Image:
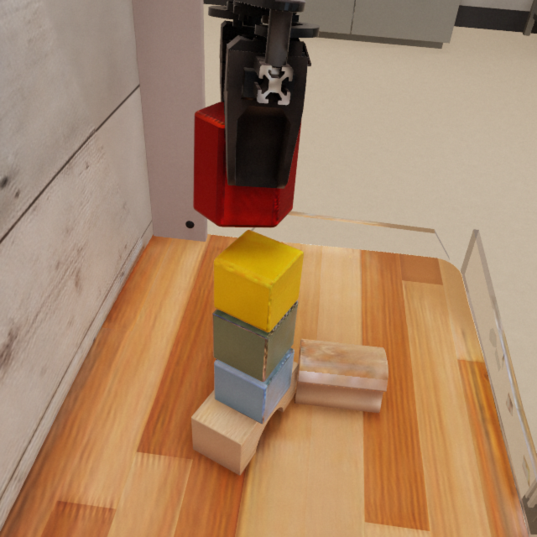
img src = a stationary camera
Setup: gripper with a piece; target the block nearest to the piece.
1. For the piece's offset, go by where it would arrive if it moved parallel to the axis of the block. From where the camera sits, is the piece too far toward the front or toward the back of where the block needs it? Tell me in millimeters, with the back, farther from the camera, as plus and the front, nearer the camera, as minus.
+8.2 mm
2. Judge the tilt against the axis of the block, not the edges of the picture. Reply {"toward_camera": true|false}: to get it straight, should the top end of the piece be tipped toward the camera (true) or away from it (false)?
{"toward_camera": true}
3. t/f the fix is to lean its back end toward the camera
true
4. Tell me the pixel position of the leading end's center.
(243, 210)
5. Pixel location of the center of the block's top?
(259, 253)
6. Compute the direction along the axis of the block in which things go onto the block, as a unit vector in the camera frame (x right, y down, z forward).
[-0.05, 0.78, 0.63]
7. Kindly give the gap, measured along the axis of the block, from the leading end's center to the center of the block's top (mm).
16.5 mm
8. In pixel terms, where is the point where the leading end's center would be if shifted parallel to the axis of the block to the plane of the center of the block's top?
(242, 241)
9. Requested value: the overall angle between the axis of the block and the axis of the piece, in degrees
11 degrees
